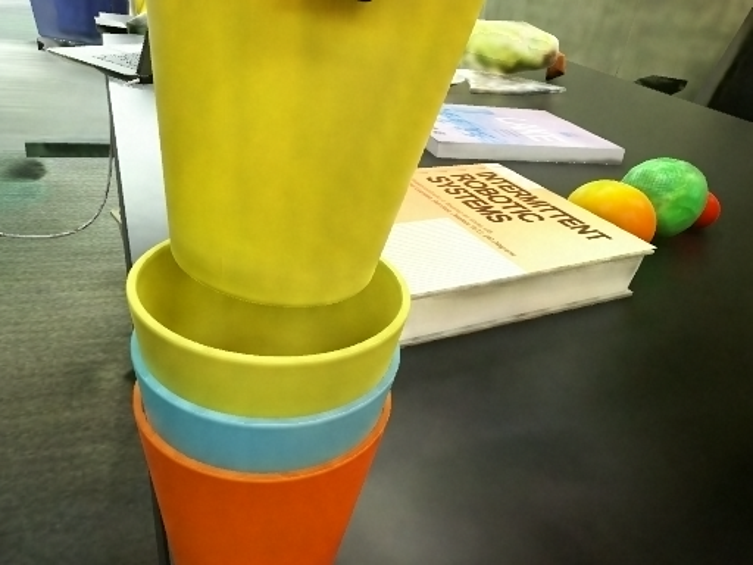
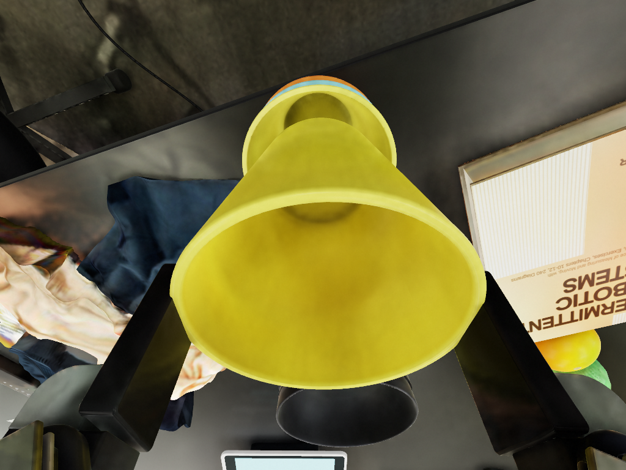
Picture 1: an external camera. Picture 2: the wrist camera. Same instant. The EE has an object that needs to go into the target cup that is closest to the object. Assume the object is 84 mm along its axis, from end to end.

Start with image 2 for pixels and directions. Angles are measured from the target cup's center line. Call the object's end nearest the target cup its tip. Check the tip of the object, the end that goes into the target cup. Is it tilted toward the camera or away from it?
Toward the camera
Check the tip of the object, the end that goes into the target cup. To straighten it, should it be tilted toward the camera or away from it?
Away from it
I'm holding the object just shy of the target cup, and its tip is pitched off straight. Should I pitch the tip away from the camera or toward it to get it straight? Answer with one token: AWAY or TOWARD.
AWAY
